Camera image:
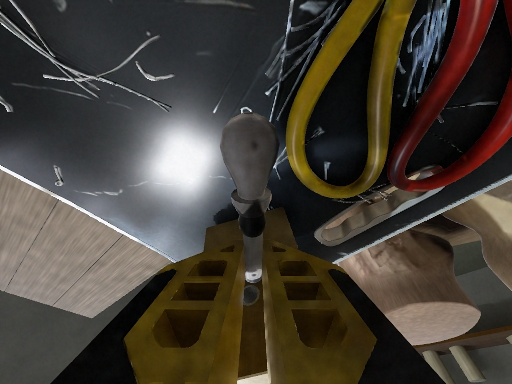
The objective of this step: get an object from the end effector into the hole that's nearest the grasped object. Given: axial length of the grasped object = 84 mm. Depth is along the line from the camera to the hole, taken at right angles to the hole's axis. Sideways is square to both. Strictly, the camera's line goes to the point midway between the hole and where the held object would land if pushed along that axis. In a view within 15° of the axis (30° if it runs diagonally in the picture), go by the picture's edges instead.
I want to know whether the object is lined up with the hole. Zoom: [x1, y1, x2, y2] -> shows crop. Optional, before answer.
[200, 220, 300, 320]
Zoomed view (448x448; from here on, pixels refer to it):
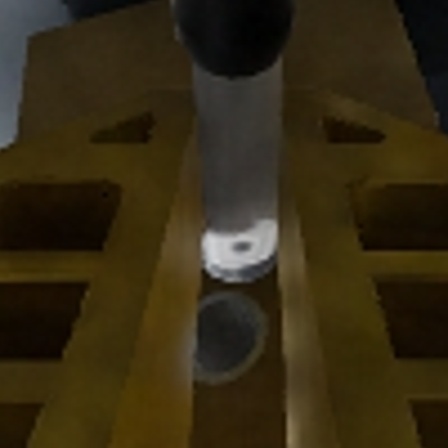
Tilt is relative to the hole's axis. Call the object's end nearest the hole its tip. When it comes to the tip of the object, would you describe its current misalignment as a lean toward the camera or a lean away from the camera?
Away
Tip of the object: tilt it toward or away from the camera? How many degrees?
Toward, 7°
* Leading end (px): [241, 266]
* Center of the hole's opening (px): [220, 335]
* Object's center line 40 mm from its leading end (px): [237, 30]
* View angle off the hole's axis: 30 degrees
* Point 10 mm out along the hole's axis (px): [197, 295]
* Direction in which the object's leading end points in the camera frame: [0.00, 0.80, 0.60]
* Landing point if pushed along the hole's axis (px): [266, 314]
